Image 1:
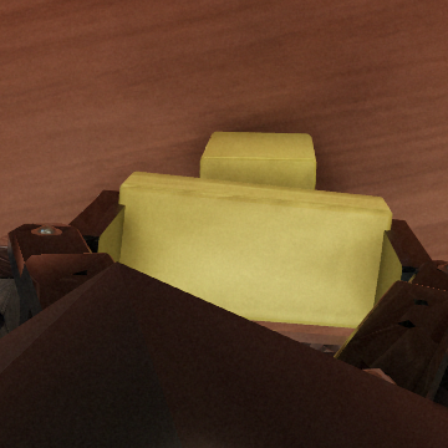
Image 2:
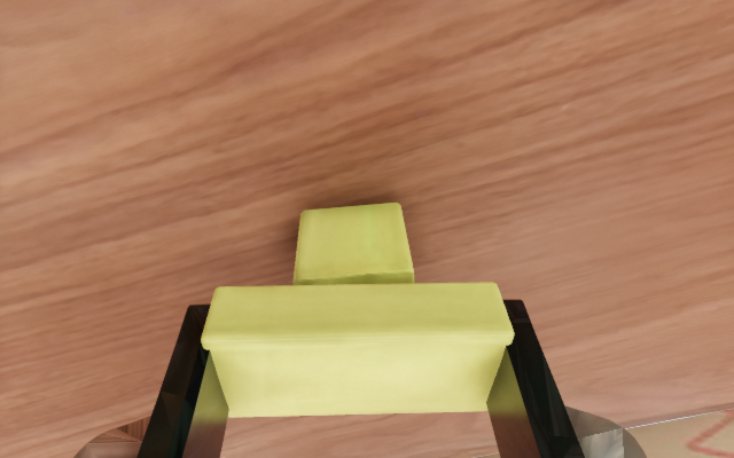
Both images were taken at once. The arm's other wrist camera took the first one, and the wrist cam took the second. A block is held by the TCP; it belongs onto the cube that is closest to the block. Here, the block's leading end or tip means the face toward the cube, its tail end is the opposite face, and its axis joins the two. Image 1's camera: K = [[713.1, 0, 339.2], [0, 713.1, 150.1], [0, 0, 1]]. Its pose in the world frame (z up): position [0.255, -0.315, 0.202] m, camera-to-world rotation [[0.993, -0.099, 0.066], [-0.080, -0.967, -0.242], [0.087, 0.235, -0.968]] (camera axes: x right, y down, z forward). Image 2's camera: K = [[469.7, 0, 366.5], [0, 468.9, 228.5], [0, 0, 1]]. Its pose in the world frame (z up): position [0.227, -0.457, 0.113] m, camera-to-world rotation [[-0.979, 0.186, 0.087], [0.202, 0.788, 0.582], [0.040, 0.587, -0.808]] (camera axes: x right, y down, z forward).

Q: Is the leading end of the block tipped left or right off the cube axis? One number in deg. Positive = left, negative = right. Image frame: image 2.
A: 0
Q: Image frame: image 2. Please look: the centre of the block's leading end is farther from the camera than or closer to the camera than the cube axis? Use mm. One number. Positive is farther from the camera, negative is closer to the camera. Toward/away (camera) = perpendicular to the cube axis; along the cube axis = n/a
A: -5.0
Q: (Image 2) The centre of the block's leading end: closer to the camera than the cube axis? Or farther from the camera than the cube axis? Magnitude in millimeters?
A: 5.0 mm closer
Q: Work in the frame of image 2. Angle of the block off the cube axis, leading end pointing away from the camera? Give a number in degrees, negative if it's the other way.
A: -4
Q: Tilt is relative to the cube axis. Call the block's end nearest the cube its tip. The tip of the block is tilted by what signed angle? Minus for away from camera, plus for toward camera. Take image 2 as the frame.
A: +4°
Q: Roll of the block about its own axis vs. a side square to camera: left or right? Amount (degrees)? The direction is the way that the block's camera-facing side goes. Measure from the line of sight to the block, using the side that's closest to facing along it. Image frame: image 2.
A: 1 deg right
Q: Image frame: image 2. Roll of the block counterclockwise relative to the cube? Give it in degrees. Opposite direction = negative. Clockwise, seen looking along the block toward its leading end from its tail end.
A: -5
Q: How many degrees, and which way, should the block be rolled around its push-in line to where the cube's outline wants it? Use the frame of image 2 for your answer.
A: 5° counterclockwise.
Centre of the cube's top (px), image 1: x=256, y=212
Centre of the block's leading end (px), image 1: x=254, y=240
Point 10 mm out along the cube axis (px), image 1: x=255, y=226
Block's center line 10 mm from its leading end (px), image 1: x=253, y=253
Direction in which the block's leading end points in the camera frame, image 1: [-0.10, -0.17, 0.98]
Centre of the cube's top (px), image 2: x=357, y=318
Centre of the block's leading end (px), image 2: x=357, y=324
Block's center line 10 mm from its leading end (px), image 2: x=358, y=361
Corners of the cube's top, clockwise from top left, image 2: x=288, y=280, x=415, y=269, x=417, y=351, x=308, y=360
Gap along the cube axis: 6.6 mm
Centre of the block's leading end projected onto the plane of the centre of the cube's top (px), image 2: x=356, y=304
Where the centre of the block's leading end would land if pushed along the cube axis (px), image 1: x=255, y=231
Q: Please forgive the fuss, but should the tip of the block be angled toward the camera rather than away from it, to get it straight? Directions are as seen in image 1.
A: Yes
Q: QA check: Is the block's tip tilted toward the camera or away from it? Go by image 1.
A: The tip is tilted 4° away from the camera.
